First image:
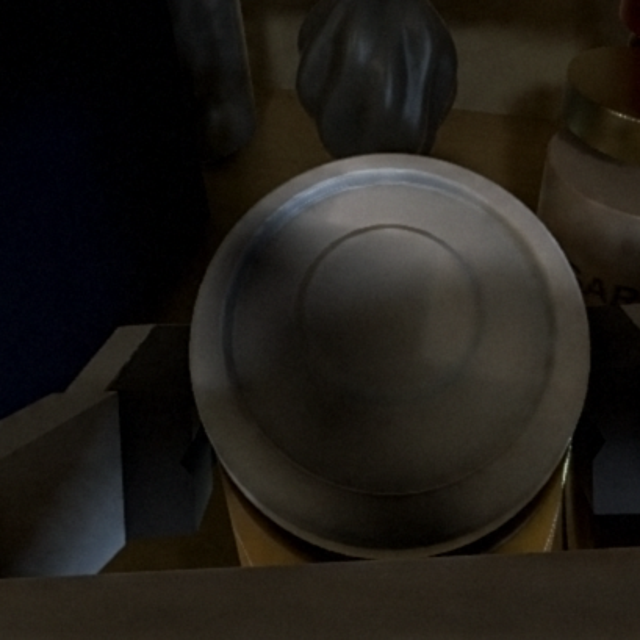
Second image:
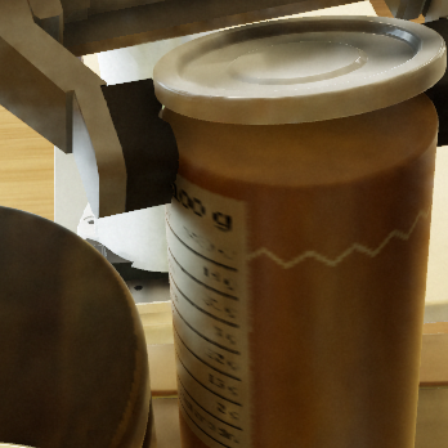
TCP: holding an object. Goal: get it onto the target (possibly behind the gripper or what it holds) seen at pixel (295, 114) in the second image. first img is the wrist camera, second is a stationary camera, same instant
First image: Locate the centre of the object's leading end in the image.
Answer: (389, 314)
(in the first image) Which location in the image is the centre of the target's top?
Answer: (391, 353)
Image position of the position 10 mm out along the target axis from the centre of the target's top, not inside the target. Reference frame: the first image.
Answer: (390, 300)
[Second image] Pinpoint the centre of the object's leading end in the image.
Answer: (296, 77)
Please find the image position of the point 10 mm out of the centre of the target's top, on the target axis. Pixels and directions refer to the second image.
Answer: (295, 63)
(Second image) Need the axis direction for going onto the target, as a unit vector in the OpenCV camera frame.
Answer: [0.12, 0.83, 0.54]
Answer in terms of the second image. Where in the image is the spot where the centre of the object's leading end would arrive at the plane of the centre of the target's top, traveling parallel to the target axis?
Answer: (296, 114)
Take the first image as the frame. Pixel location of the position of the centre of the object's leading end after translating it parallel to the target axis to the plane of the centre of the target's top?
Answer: (389, 352)
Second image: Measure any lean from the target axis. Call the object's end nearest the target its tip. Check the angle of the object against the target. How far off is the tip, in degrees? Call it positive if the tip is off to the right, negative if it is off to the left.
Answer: +4°
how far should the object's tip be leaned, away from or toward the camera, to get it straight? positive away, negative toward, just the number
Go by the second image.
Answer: +10°
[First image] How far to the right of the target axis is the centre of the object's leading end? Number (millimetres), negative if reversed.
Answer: -0.2
